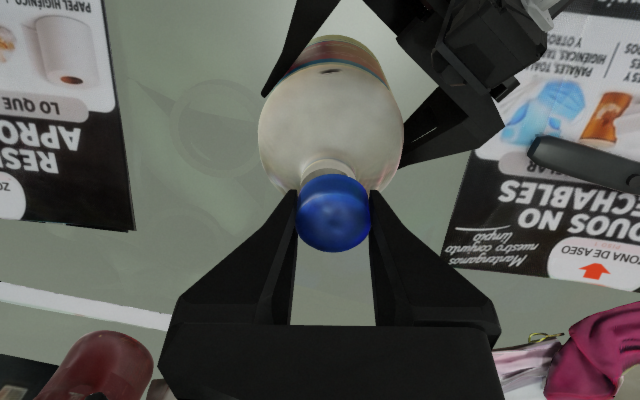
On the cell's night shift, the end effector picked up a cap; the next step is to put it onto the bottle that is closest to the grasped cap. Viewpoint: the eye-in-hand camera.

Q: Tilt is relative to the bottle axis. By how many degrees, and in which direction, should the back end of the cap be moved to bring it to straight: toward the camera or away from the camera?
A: 9°, toward the camera
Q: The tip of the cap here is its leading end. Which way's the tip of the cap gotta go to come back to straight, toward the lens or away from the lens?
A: Away
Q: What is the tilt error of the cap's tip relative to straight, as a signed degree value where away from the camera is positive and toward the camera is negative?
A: -9°
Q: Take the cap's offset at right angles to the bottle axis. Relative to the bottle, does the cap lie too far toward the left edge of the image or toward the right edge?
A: It lies too far toward the right edge.
